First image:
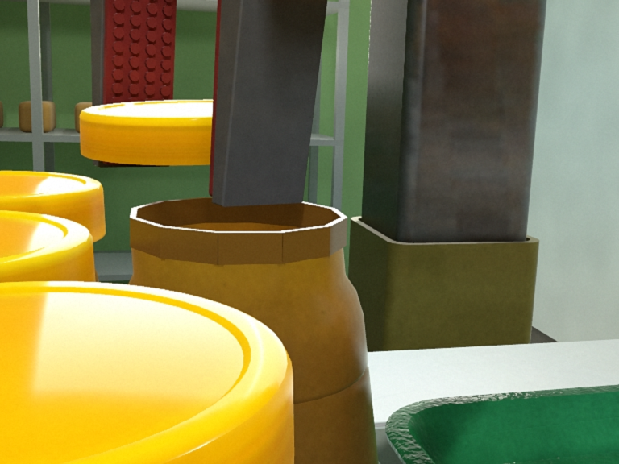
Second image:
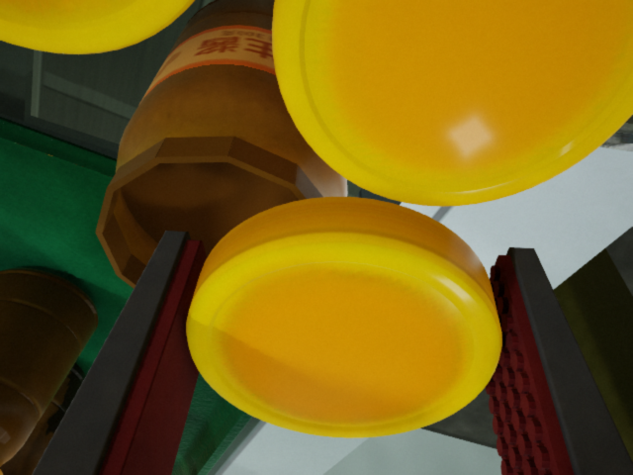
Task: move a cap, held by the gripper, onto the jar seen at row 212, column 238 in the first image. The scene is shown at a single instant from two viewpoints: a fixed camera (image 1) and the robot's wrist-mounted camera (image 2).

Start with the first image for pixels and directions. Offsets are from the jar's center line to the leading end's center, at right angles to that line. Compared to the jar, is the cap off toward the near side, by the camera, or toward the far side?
Toward the far side, 25.4 mm.

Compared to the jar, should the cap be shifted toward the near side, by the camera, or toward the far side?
Toward the near side, 25.4 mm.

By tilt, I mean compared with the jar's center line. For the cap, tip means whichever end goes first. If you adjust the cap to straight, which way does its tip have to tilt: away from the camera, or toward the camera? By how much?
Toward the camera, 3 degrees

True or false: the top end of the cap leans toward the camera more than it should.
True

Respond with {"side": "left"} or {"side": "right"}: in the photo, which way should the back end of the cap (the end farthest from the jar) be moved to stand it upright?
{"side": "right"}

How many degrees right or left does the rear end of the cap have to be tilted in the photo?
2° right.

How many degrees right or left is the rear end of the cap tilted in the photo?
2° left.

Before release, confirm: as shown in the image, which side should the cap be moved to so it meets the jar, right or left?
Right

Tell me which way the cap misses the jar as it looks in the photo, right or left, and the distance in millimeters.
Left, 11.3 millimeters
